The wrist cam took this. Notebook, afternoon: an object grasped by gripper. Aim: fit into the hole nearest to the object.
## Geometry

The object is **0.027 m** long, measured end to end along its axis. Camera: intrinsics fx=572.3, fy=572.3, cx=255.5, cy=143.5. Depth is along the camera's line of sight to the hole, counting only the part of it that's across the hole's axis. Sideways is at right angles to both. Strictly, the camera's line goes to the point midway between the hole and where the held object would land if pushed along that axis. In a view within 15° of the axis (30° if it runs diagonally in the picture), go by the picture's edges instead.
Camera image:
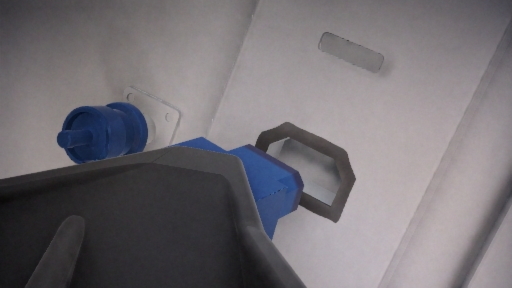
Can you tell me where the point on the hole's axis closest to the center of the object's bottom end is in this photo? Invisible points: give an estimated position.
(282, 176)

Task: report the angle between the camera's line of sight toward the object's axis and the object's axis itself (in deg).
40.7 degrees

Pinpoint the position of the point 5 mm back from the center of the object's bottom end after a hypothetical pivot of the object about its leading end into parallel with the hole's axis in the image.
(260, 177)

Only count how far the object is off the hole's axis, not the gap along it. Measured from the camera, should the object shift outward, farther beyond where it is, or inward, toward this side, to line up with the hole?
Inward

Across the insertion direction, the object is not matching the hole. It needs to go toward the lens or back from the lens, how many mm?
Toward the lens, 2 mm.

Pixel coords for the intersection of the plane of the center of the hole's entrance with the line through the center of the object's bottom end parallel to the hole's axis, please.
(289, 165)

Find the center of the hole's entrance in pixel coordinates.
(301, 168)

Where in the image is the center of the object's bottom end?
(269, 173)

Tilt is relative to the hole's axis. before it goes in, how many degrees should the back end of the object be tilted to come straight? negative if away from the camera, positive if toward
+18.9°
